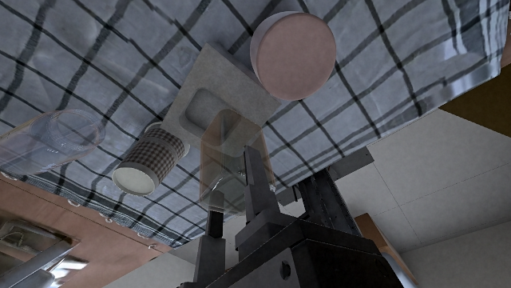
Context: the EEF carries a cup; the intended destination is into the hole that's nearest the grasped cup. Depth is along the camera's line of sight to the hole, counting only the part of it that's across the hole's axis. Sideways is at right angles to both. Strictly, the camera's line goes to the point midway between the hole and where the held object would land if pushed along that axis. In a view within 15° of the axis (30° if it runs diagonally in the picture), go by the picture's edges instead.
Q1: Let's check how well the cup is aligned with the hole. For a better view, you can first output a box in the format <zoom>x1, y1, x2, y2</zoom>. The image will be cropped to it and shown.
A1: <zoom>120, 80, 280, 240</zoom>
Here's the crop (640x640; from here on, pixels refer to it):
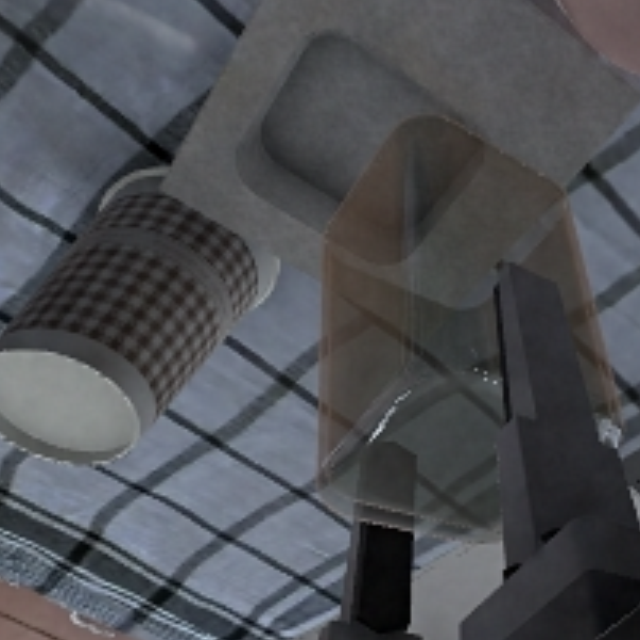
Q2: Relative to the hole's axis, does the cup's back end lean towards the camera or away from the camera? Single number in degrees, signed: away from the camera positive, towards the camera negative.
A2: 2
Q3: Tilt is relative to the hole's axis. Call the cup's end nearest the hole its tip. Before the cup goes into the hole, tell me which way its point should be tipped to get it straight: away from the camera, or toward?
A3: Away
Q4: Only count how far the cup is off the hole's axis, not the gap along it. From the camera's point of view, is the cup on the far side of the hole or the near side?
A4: The far side
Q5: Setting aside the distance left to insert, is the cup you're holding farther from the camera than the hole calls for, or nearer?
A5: Farther
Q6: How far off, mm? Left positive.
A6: -33 mm
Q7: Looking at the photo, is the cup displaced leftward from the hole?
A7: No
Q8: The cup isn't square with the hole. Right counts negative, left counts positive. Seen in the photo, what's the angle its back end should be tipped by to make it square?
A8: 12°
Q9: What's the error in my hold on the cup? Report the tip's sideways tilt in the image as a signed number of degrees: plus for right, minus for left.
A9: -12°
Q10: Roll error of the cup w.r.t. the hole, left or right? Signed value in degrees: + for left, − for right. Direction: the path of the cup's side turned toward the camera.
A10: 1
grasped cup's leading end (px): [447, 223]
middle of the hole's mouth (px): [359, 158]
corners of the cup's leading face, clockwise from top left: [413, 96], [584, 195], [473, 321], [308, 252]
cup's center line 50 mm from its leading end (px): [460, 334]
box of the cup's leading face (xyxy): [308, 96, 584, 321]
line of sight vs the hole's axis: 28°
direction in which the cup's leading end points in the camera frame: [-0.17, -0.62, 0.76]
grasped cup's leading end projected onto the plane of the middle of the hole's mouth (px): [451, 209]
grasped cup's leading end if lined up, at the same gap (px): [352, 171]
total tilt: 12°
